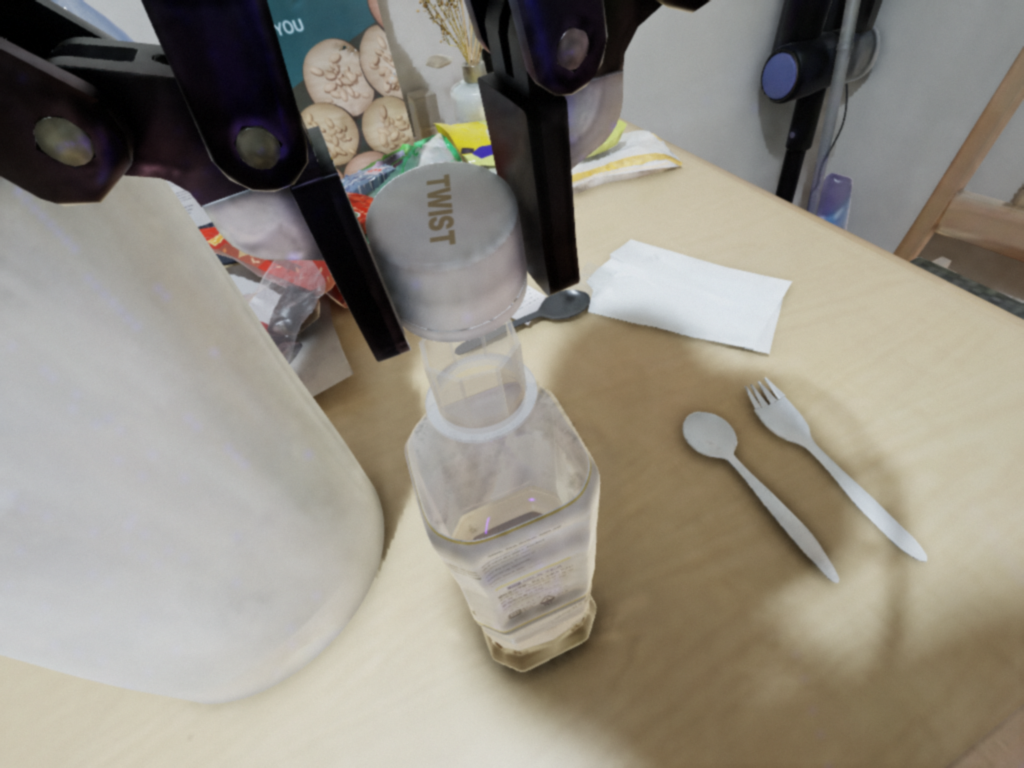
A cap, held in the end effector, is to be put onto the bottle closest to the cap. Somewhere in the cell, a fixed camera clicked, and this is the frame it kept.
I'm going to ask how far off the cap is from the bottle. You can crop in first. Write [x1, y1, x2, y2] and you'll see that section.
[310, 90, 670, 450]
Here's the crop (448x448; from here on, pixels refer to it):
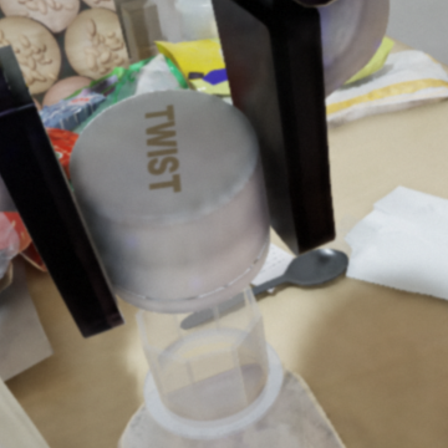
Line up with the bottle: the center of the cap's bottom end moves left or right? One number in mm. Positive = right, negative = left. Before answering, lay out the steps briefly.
Bottom at [183, 241], bottle at [197, 314]
Gap along the axis ≈ 18.2 mm
Pushed straight on, it lands at [200, 313]
Its miss has a component of 3.4 px right
Scale that way ≈ 4.86 px/mm
Offset = 3.4 / 4.86 = 0.7 mm
Final answer: -0.7
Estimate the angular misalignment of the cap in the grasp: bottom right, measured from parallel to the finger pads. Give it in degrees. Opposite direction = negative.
0
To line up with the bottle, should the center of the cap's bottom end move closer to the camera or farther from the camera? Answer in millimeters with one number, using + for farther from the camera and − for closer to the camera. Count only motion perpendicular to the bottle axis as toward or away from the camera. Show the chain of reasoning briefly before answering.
Bottom at [183, 241], bottle at [197, 314]
Gap along the axis ≈ 18.2 mm
Pushed straight on, it lands at [200, 313]
Its miss has a component of 0.4 px farther from the camera
Scale that way ≈ 3.27 px/mm
Offset = 0.4 / 3.27 = 0.1 mm
Final answer: -0.1
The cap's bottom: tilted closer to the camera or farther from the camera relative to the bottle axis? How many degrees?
13° farther
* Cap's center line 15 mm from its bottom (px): [168, 180]
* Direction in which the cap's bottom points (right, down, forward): [0.06, 0.48, 0.87]
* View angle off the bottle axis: 48°
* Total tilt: 13°
